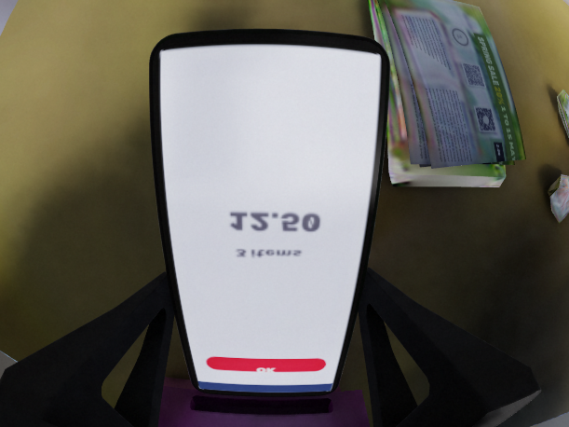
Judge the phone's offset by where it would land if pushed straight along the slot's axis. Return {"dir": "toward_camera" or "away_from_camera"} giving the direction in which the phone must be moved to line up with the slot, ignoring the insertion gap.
{"dir": "toward_camera"}

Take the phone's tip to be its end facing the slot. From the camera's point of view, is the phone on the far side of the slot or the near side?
The far side

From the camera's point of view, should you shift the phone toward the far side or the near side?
The near side

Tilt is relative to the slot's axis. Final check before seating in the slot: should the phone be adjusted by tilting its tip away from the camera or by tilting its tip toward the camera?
It should be adjusted by tilting its tip 6° away from the camera.

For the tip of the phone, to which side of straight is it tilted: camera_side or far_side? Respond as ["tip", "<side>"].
["tip", "camera_side"]

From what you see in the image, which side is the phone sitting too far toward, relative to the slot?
The right

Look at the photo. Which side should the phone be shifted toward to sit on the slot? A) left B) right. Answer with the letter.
A
